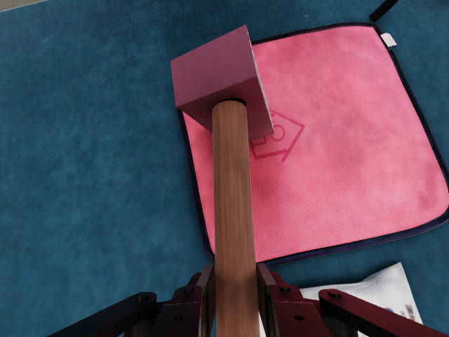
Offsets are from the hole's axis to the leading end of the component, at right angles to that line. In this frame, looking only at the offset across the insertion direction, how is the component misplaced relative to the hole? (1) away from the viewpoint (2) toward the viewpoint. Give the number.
2
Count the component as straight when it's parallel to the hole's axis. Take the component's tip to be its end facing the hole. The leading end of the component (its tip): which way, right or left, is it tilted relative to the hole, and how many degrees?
Right, 7.3°
